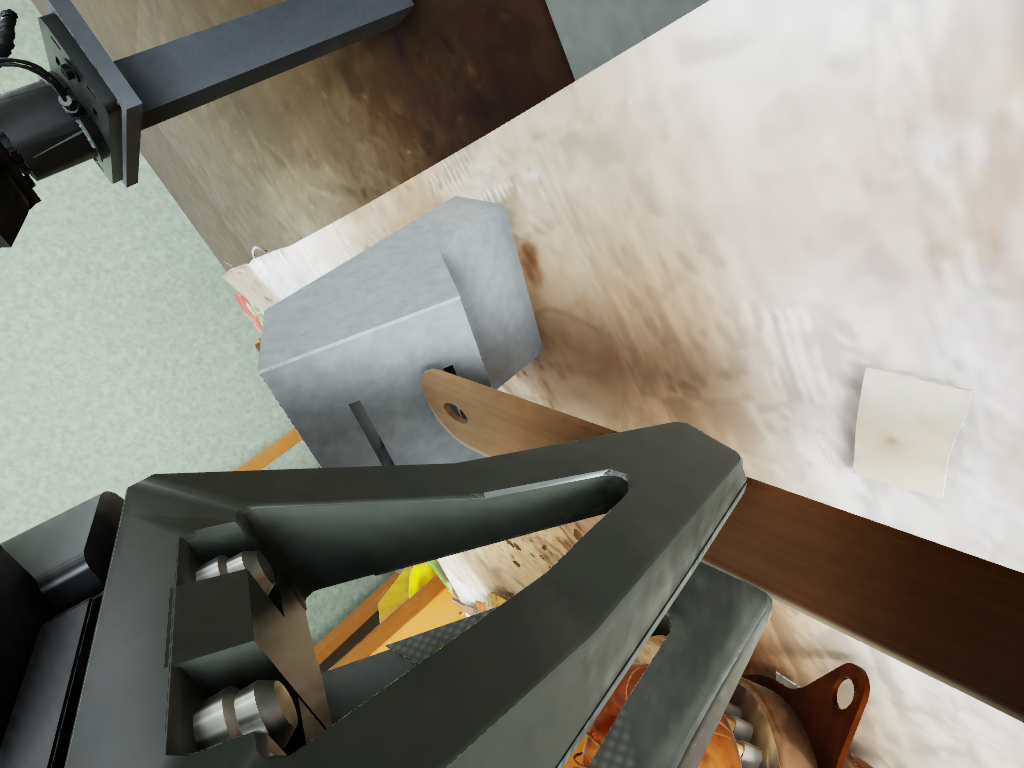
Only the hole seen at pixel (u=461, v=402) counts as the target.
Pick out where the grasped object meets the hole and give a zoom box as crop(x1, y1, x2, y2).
crop(290, 340, 600, 650)
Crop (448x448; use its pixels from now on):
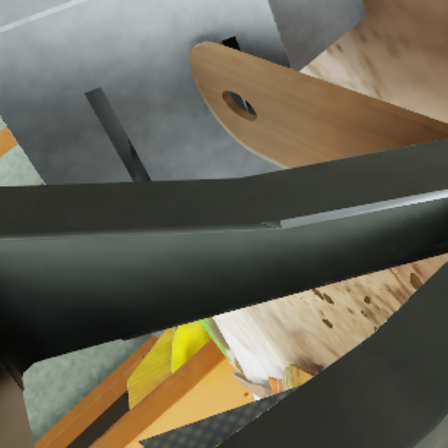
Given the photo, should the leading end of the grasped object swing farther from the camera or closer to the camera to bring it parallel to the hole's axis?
Closer
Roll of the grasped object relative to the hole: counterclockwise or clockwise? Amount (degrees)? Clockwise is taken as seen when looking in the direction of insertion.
Clockwise, 1°
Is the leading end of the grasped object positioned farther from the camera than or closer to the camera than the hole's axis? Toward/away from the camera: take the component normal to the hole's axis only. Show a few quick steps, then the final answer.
Leading end at (200, 85), hole at (247, 89)
Gap along the axis ≈ 2.4 mm
Pushed straight in, it lands at (198, 77)
Its miss has a component of 26.5 px closer to the camera
Scale that way ≈ 4.45 px/mm
Offset = 26.5 / 4.45 = 6.0 mm
So: Closer
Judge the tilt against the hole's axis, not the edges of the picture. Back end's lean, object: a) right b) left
a
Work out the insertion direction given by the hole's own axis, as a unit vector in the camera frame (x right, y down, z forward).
[-0.27, -0.55, 0.79]
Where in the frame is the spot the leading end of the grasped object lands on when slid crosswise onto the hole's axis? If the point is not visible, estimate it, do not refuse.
(250, 97)
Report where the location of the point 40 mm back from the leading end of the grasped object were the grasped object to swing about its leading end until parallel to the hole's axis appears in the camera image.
(247, 249)
